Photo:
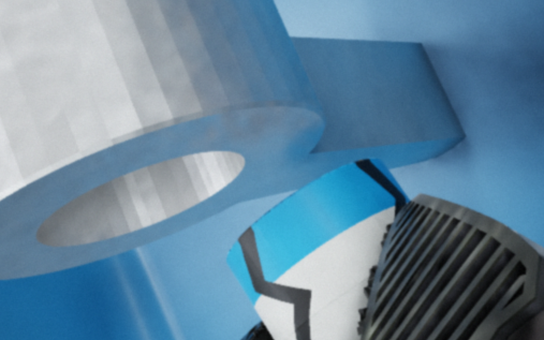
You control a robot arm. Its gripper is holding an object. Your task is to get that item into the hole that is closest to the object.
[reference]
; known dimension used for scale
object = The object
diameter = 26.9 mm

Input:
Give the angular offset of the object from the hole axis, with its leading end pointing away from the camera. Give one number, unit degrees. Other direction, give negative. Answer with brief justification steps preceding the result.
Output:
Leading end at [304, 212]
10 mm back along its center line: [342, 269]
If it were straight, that would be at [332, 276]
The difference has a component of 0.7 px toward the camera
At about 0.96 px/mm, that's 0.7 / 0.96 = 0.7 mm
Its rear end leans asin(0.7 / 10) = 4° that way, so its leading end points away from the camera
So: 4

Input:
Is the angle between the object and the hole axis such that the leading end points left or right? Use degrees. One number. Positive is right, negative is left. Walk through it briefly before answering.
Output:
Leading end at [304, 212]
10 mm back along its center line: [342, 269]
If it were straight, that would be at [332, 276]
The difference has a component of 11.7 px right
At about 6.98 px/mm, that's 11.7 / 6.98 = 1.7 mm
Its rear end leans asin(1.7 / 10) = 10° that way, so its leading end points left
So: -10

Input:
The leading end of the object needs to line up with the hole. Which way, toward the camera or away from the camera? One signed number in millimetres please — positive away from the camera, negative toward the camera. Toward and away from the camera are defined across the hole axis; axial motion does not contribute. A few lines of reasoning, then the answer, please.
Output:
Leading end at [304, 212], hole at [143, 201]
Gap along the axis ≈ 11.3 mm
Pushed straight in, it lands at [275, 143]
Its miss has a component of 3.4 px toward the camera
Scale that way ≈ 1.73 px/mm
Offset = 3.4 / 1.73 = 2.0 mm
So: 2.0
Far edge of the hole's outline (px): [159, 221]
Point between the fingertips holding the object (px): [357, 239]
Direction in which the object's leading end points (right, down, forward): [-0.53, -0.80, 0.27]
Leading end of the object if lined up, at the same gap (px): [170, 270]
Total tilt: 10 degrees
